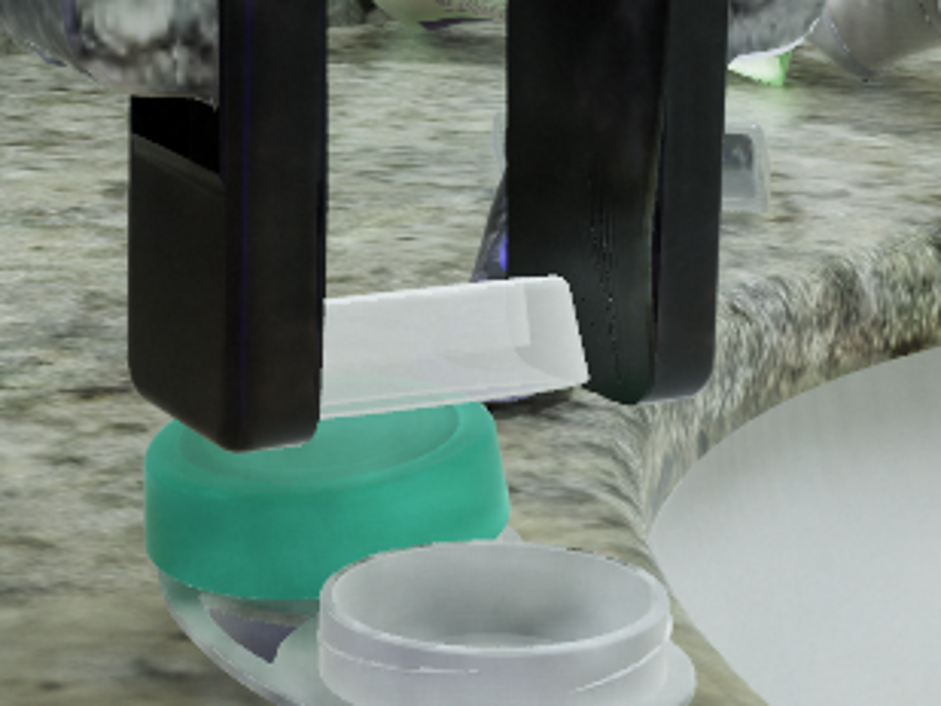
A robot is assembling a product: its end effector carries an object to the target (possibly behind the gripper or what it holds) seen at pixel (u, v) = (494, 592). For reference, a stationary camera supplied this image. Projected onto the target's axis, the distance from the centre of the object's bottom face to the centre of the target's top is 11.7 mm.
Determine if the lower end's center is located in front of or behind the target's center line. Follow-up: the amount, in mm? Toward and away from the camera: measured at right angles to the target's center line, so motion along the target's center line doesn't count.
Behind, 12 mm

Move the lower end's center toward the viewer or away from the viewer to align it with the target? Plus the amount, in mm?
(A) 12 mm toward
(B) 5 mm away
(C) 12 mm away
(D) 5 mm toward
A

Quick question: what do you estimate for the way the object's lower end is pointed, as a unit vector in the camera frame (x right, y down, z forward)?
[0.11, 0.99, -0.06]

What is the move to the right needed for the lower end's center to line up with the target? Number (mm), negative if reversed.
8

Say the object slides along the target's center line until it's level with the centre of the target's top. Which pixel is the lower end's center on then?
(391, 544)

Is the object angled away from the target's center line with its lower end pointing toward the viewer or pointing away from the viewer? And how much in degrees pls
Toward, 13°

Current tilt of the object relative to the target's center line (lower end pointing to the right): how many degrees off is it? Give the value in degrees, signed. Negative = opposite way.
7

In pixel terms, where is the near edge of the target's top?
(496, 653)

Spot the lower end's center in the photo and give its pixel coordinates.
(392, 404)

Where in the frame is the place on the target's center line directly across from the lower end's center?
(496, 445)

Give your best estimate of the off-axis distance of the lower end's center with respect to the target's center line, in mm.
14 mm
